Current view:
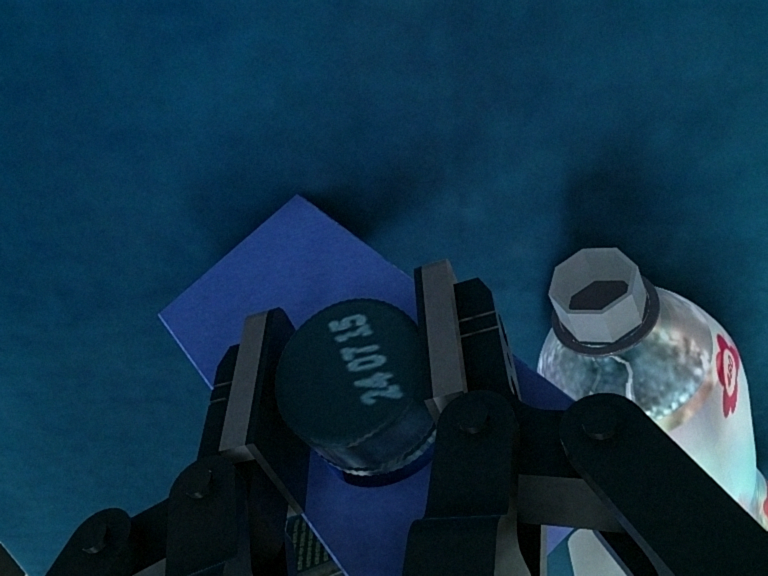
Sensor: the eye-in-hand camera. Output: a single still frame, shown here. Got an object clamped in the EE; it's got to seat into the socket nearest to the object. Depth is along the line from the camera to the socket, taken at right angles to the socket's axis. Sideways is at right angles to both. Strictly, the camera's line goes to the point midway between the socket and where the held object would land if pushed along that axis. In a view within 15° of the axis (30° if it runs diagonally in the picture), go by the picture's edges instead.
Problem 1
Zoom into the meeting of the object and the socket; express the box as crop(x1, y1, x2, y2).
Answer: crop(250, 246, 580, 576)
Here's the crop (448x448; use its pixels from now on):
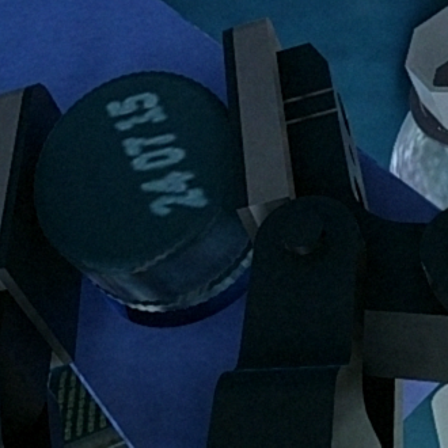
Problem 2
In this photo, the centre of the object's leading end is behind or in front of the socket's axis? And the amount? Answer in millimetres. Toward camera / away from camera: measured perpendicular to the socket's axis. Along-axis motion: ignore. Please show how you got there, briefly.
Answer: Leading end at (172, 209), socket at (187, 230)
Gap along the axis ≈ 13.1 mm
Pushed straight in, it lands at (208, 252)
Its miss has a component of 30.6 px toward the viewer
Scale that way ≈ 4.84 px/mm
Offset = 30.6 / 4.84 = 6.3 mm
Final answer: 6.3 mm in front
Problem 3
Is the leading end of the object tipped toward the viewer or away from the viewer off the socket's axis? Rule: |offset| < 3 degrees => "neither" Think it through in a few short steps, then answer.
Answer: Leading end at (172, 209)
10 mm back along its center line: (150, 184)
If it were straight, that would be at (142, 172)
The difference has a component of 12.7 px toward the viewer
At about 5.03 px/mm, that's 12.7 / 5.03 = 2.5 mm
Its tail end leans asin(2.5 / 10) = 14° that way, so its leading end points away from the viewer
Final answer: Away
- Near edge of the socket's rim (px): (243, 297)
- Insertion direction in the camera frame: [0.43, 0.62, 0.66]
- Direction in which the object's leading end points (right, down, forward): [0.30, 0.47, 0.83]
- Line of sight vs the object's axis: 28 degrees
